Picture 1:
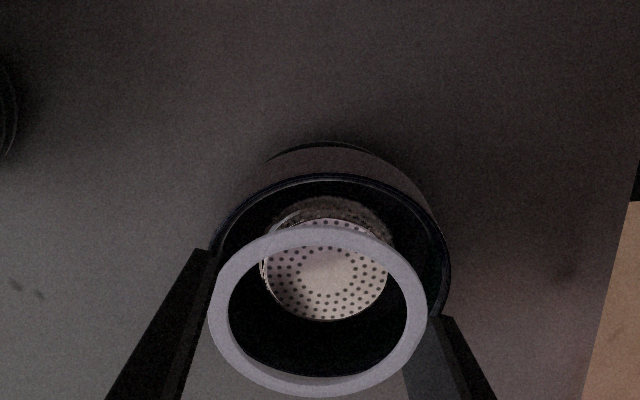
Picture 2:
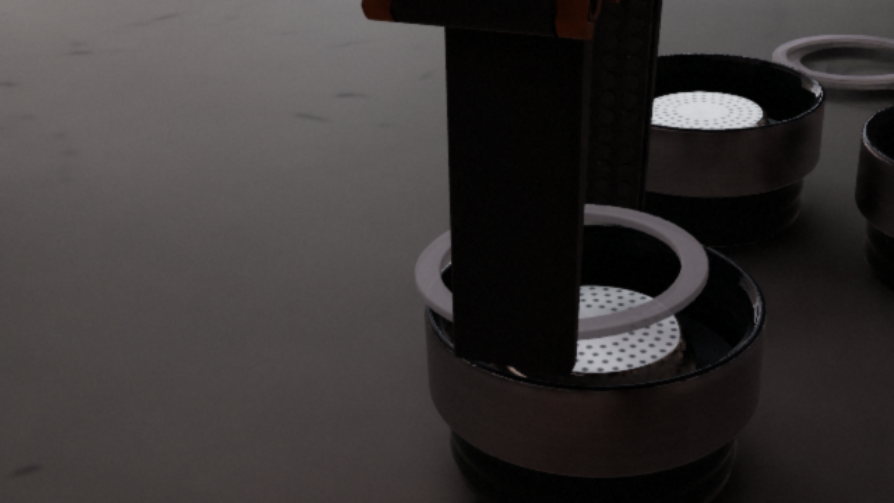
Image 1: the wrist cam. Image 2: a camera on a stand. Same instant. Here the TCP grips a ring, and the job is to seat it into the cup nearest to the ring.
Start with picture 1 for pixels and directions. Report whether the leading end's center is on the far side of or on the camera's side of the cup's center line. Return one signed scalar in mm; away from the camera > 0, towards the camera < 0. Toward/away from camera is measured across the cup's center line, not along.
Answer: 6.2

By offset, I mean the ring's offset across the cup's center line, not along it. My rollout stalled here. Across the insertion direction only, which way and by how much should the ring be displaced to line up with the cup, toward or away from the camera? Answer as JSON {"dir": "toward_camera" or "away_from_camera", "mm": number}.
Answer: {"dir": "toward_camera", "mm": 6.2}

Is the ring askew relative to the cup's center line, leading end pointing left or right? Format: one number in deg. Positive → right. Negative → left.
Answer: 1

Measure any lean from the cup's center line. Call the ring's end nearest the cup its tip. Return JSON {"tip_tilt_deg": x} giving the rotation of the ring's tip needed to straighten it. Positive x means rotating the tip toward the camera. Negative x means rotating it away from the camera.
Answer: {"tip_tilt_deg": -2}

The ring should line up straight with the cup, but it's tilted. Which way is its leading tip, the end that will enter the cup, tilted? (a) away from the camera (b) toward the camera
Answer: b

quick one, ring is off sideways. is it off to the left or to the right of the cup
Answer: to the left

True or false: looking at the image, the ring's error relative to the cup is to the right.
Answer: False
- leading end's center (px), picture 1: (317, 317)
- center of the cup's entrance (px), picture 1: (327, 286)
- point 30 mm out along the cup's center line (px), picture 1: (332, 369)
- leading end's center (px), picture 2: (559, 269)
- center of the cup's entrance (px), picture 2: (592, 296)
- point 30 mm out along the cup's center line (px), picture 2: (594, 158)
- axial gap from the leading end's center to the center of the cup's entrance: 4.9 mm
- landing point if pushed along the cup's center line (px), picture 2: (560, 291)
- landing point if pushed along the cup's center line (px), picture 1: (317, 305)
